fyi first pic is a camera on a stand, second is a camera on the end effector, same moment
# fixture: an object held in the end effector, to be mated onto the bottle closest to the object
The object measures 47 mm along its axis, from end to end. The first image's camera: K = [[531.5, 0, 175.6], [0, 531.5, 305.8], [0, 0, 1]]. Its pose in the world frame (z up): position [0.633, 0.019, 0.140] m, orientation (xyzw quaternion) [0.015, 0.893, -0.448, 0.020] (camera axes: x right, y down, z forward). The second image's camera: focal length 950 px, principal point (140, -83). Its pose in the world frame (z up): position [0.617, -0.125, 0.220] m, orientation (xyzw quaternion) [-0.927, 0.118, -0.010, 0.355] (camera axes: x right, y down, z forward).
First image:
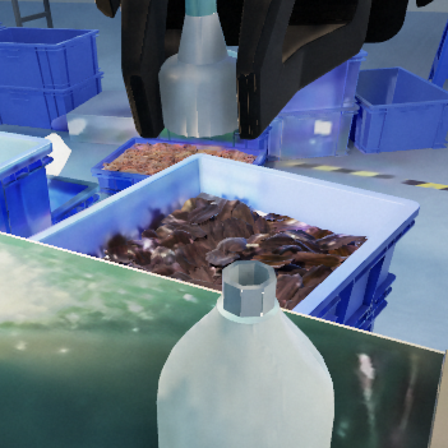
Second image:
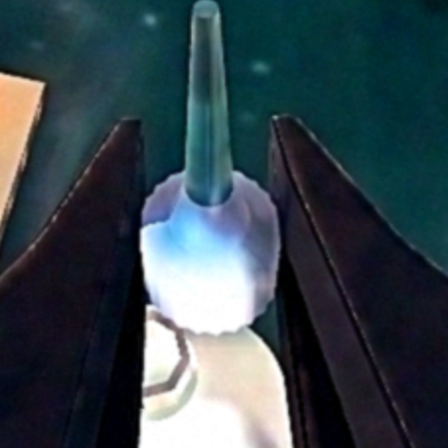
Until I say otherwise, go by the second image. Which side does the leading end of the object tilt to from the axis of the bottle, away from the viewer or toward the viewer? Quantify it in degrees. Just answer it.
Toward, 6 degrees
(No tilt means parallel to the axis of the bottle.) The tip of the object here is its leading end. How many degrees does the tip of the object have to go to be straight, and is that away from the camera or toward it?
6°, away from the camera
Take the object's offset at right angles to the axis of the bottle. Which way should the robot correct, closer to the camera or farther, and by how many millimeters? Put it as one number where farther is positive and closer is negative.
+1.5 mm
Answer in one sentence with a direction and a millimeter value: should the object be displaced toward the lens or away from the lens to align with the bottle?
It should be displaced 1.5 mm away from the lens.
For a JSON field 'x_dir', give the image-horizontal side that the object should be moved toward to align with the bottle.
left
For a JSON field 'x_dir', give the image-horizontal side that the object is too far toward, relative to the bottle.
right
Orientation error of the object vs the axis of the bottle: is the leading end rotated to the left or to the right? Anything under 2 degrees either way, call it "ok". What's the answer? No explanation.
ok
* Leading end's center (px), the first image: (205, 120)
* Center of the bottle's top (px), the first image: (249, 274)
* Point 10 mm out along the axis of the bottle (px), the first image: (250, 234)
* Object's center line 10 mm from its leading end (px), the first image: (203, 65)
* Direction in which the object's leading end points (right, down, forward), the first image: [0.08, 0.74, 0.67]
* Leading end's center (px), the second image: (210, 268)
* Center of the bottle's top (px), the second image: (147, 353)
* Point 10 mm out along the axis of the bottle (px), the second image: (143, 330)
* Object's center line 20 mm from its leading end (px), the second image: (208, 177)
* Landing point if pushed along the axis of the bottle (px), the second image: (212, 356)
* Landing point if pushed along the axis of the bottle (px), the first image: (207, 269)
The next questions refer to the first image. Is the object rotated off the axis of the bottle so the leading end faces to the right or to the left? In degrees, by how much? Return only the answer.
Right, 1 degree
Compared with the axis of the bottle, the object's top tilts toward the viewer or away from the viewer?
Toward
